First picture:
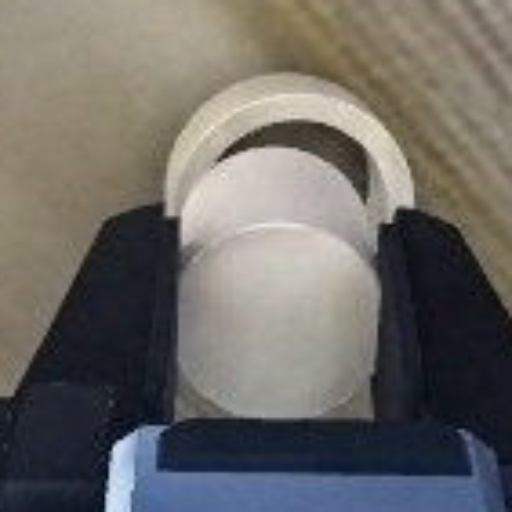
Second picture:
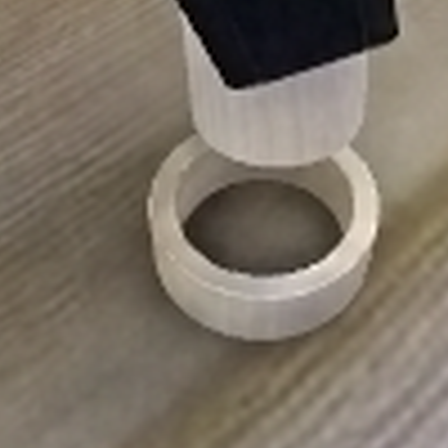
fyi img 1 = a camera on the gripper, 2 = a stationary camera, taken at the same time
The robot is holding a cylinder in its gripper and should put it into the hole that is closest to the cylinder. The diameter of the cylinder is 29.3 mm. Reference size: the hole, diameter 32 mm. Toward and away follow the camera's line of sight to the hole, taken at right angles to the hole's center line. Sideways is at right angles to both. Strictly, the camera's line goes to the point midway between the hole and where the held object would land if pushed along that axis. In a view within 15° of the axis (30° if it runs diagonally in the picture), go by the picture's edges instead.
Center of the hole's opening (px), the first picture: (293, 214)
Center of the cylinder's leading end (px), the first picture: (272, 236)
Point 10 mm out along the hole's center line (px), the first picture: (303, 235)
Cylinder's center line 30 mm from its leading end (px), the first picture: (277, 324)
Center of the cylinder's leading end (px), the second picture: (278, 108)
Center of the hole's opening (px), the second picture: (264, 197)
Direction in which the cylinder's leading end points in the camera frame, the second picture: [0.20, 0.75, 0.63]
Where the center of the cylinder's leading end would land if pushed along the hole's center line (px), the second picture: (275, 172)
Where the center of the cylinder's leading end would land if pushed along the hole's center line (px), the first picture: (259, 200)
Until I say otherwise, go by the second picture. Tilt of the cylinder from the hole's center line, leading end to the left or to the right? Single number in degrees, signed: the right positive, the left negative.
2
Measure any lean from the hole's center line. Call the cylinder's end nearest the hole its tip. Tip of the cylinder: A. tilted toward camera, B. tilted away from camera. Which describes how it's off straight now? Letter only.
A
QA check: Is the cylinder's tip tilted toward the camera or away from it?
The tip is tilted 7° toward the camera.
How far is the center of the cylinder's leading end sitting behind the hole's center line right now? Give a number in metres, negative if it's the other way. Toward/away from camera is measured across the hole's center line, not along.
0.006
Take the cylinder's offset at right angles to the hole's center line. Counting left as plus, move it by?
2 mm
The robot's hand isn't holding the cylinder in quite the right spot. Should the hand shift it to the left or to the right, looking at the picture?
It should shift it to the left.
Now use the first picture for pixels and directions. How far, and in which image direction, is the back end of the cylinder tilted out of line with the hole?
7° to the left
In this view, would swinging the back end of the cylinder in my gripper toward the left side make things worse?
Yes
